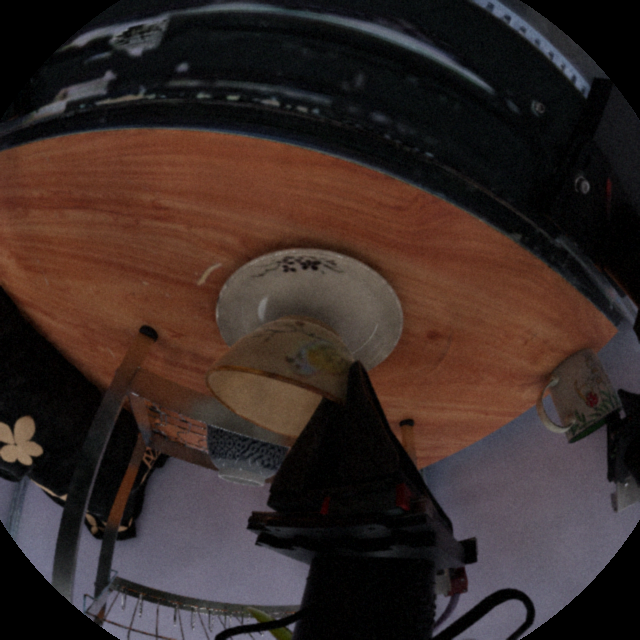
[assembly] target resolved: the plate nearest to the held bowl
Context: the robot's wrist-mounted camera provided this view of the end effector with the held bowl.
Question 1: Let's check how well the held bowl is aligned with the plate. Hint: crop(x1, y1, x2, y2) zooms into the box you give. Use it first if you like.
crop(130, 240, 490, 600)
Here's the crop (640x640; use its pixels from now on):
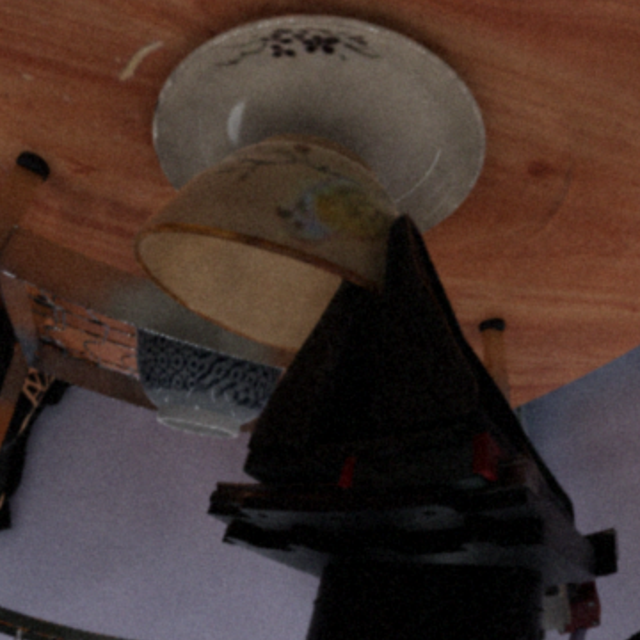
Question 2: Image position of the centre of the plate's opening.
(319, 165)
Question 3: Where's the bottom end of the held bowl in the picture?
(314, 178)
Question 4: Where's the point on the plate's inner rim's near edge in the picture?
(334, 26)
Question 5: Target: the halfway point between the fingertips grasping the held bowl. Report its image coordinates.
(403, 248)
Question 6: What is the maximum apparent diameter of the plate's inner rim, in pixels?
315 px
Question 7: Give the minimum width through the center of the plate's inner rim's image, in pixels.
221 px
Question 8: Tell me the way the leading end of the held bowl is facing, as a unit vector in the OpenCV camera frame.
[0.23, -0.73, 0.64]
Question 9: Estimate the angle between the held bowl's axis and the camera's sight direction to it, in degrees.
55.1°
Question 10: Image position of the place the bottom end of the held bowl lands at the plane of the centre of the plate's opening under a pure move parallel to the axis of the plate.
(315, 165)
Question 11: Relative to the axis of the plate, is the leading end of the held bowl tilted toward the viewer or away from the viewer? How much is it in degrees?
toward, 5.1°
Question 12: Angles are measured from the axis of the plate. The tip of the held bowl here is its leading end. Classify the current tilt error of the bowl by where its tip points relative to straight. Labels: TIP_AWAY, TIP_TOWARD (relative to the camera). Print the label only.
TIP_TOWARD
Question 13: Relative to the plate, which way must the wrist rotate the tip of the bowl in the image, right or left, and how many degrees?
Left, 9.9 degrees
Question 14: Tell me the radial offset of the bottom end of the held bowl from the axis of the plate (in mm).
2 mm
